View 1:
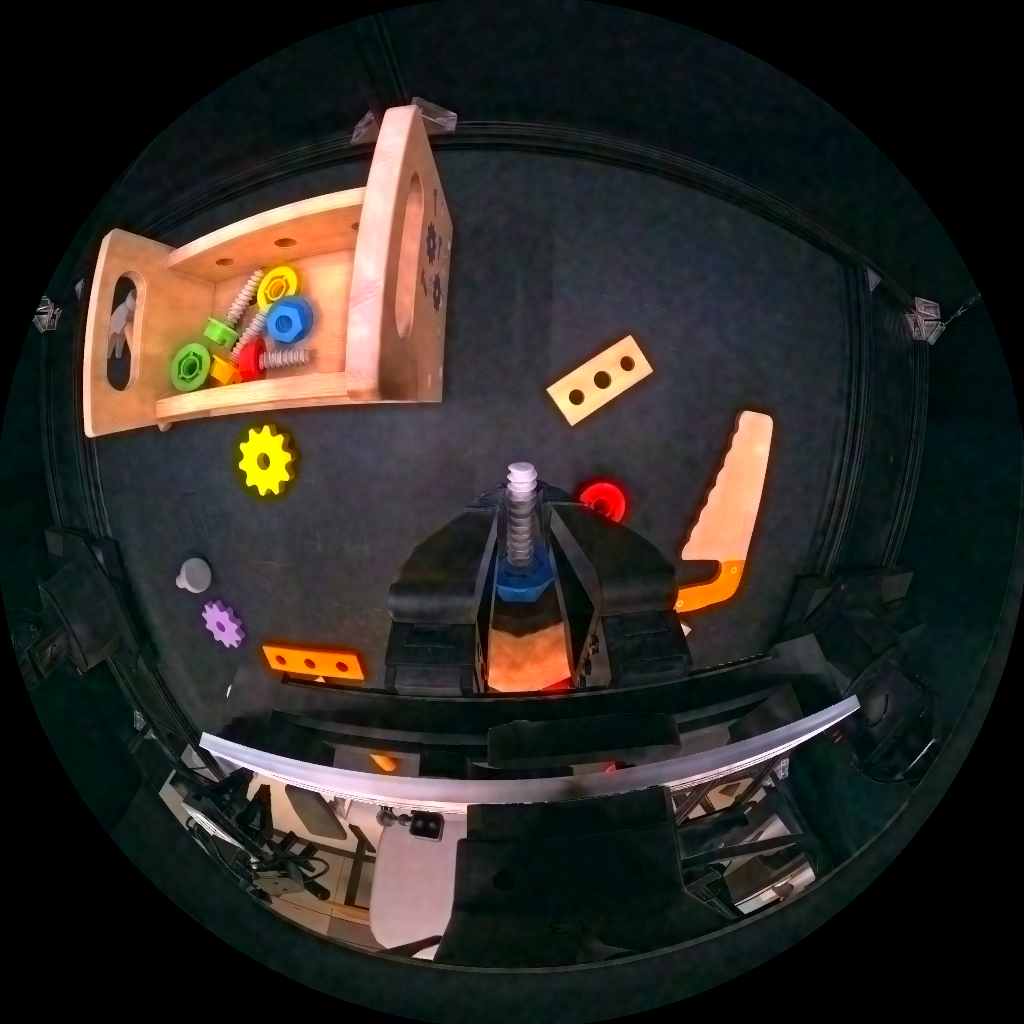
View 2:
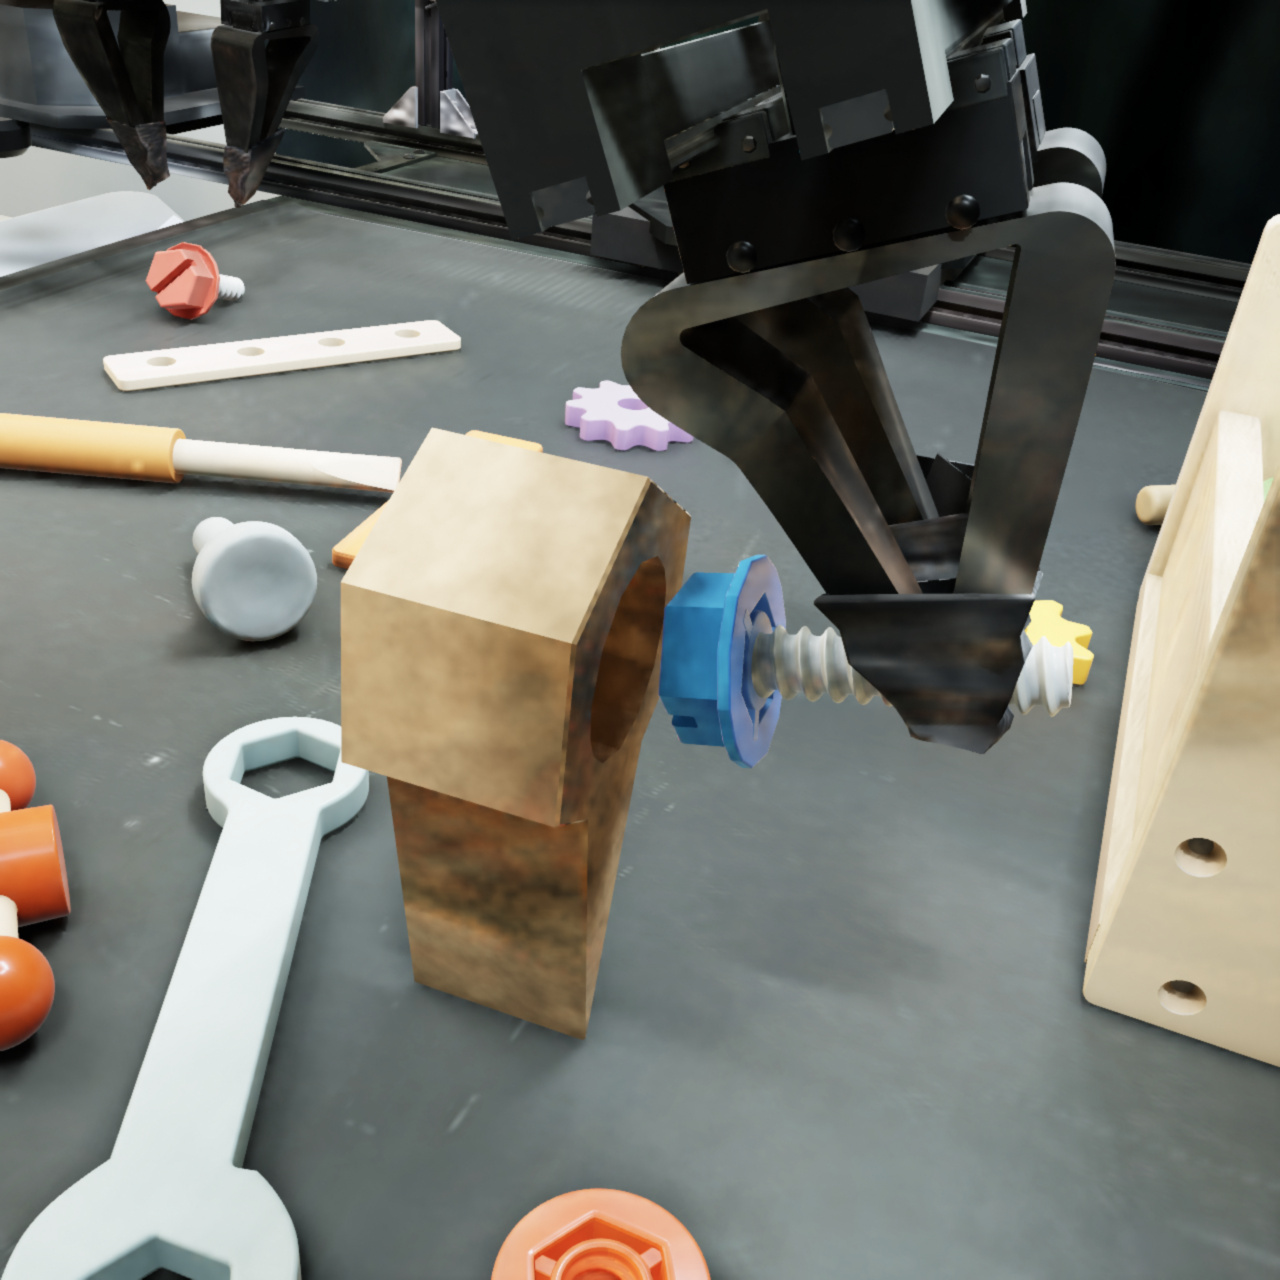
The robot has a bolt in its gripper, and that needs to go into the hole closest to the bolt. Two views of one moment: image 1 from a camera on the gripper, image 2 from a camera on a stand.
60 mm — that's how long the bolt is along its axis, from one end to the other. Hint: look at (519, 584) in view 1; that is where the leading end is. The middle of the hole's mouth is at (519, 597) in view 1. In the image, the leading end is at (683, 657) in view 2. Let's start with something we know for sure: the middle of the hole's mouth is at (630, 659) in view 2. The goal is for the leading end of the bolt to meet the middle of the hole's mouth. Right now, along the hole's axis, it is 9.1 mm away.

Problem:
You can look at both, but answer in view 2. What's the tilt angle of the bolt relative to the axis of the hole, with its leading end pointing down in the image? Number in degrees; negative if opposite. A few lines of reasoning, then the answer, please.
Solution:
Leading end at (683, 657)
50 mm back along its center line: (999, 673)
If it were straight, that would be at (990, 737)
The difference has a component of 63.0 px up in the image
At about 6.57 px/mm, that's 63.0 / 6.57 = 9.6 mm
Its tail end leans asin(9.6 / 50) = 11° that way, so its leading end points down in the image
So: 11
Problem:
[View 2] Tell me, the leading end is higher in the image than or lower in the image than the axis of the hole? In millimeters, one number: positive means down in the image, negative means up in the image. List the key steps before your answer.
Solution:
Leading end at (683, 657), hole at (630, 659)
Gap along the axis ≈ 9.1 mm
Pushed straight in, it lands at (632, 643)
Its miss has a component of 15.9 px up in the image
Scale that way ≈ 6.02 px/mm
Offset = 15.9 / 6.02 = 2.6 mm
So: -2.6
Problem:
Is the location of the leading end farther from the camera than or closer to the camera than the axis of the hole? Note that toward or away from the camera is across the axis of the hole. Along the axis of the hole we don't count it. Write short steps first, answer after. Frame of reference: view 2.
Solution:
View 2: leading end at (683, 657), hole at (630, 659)
View 1: leading end at (519, 584), hole at (519, 597)
Let g be the gap along the axis, d the offset away from view 2's camera, and s the offset downward in view 2
s ≈ -2.6 mm
In view 2 it looks 8.4 mm out along the axis: 0.97 g + 0.25 d = 8.4
In view 1 it looks 0.0 mm across the axis (right is positive): -0.87 d + 0.49 s = 0.0
Solving: g = 9.0 mm, d = -1.5 mm
So: Closer
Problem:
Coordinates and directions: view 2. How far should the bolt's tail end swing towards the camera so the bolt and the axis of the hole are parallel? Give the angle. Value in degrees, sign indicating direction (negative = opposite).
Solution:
-7
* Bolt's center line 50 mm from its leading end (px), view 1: (521, 489)
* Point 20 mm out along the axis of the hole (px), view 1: (519, 561)
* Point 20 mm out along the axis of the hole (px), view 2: (745, 690)
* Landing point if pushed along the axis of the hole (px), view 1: (519, 600)
